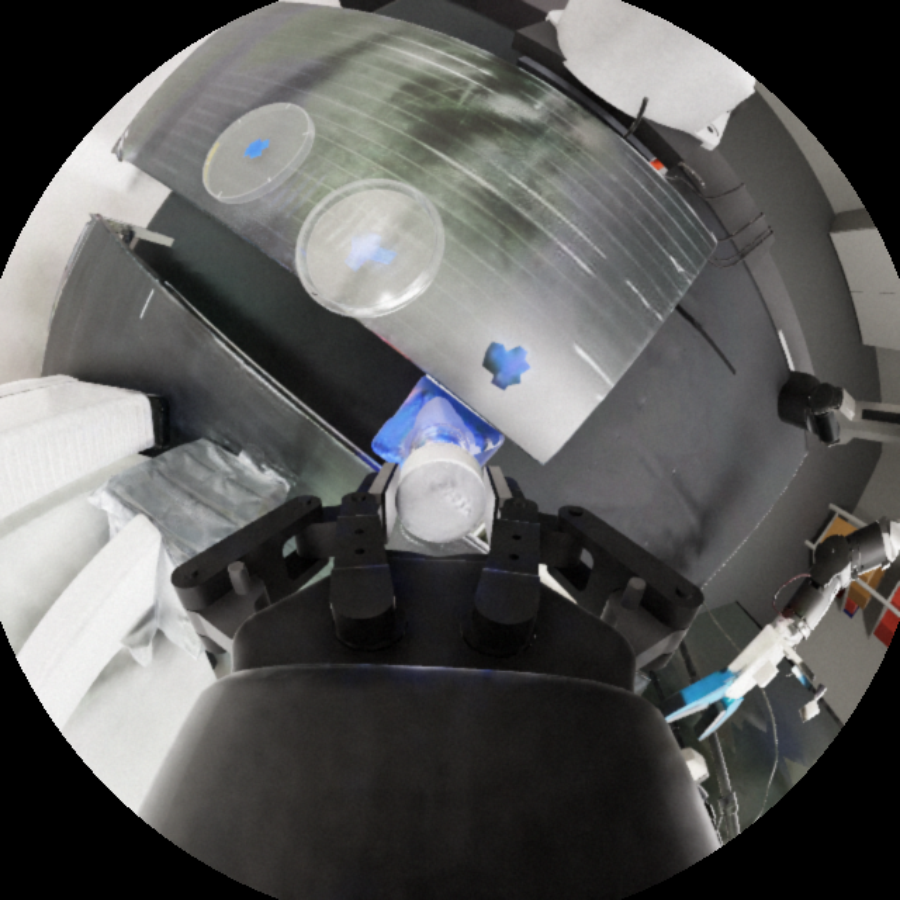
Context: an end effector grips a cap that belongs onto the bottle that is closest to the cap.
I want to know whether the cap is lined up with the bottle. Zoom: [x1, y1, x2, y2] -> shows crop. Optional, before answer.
[390, 360, 560, 530]
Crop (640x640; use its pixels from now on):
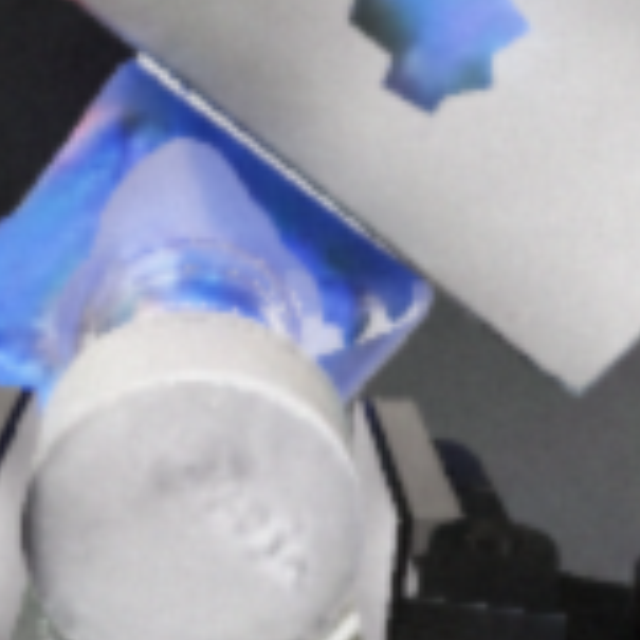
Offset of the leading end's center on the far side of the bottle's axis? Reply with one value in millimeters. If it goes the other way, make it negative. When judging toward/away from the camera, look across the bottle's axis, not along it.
-3
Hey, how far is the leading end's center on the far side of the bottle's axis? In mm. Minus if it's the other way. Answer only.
-3
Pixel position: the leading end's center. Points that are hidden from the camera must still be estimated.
[194, 461]
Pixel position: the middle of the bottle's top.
[196, 403]
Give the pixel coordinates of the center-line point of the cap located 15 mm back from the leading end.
[193, 511]
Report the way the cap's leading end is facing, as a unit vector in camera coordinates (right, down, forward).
[-0.02, -0.30, 0.95]
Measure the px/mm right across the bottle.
6.6
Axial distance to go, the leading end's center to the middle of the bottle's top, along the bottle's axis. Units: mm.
31 mm
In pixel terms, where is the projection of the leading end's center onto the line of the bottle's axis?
[195, 483]
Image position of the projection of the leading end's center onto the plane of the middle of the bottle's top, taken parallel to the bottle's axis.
[195, 384]
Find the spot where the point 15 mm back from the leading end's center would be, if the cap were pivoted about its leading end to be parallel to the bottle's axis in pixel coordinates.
[194, 509]
